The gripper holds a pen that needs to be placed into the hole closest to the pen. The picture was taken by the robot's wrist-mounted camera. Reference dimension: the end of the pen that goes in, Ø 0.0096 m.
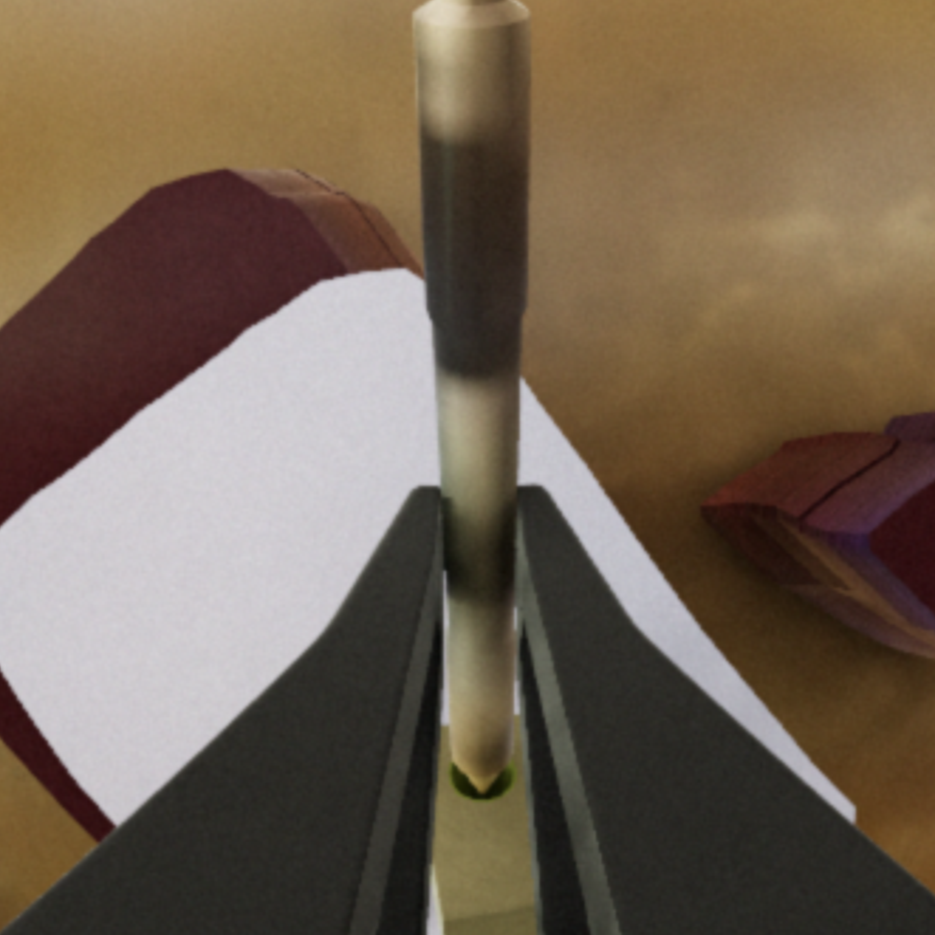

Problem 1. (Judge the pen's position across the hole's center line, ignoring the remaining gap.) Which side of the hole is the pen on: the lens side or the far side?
the lens side

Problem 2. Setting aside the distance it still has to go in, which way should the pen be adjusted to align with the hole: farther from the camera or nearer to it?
Farther

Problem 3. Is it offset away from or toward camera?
Toward
